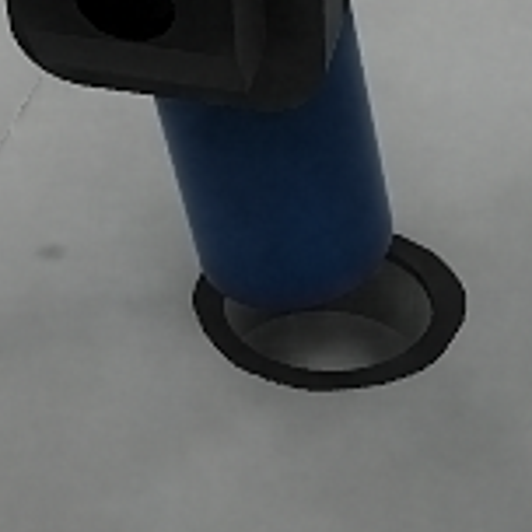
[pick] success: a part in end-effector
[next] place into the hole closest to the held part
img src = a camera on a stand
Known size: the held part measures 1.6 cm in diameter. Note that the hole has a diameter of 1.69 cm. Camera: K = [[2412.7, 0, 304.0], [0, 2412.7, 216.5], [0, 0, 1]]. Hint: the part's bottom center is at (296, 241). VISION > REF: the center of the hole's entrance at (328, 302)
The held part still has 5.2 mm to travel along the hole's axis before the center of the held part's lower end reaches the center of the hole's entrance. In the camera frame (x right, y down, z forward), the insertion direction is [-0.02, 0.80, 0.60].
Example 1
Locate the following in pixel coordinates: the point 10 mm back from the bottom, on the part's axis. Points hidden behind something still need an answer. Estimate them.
(275, 152)

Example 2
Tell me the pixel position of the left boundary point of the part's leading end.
(199, 250)

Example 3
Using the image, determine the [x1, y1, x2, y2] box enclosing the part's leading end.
[199, 171, 393, 314]

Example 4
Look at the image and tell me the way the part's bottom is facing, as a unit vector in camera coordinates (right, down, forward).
[0.16, 0.70, 0.70]

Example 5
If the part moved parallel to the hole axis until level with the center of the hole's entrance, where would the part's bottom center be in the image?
(294, 291)

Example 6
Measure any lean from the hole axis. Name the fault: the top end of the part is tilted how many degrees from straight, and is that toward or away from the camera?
8 degrees toward the camera

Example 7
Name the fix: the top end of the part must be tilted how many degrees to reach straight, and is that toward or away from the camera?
8 degrees away from the camera

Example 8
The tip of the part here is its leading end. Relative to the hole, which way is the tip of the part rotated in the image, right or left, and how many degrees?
Right, 10 degrees

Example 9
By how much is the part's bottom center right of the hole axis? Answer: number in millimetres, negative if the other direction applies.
-3

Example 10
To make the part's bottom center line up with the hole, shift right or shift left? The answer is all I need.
Right

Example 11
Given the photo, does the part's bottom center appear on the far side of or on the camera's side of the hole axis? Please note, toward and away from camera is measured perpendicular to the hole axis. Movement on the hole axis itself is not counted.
Far side
